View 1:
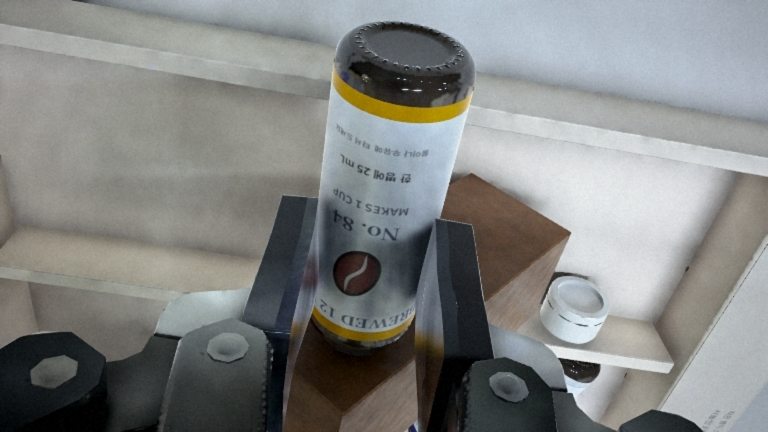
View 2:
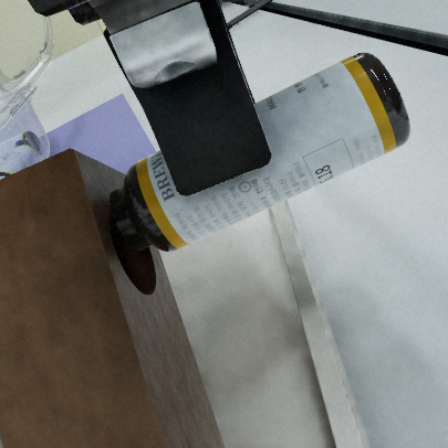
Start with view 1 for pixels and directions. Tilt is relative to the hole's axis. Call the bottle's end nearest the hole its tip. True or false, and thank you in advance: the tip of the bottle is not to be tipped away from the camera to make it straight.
True

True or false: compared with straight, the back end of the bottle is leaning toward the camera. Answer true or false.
true

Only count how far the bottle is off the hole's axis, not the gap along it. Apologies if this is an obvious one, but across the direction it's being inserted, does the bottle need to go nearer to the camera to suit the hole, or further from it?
further

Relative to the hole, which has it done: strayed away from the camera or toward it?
toward
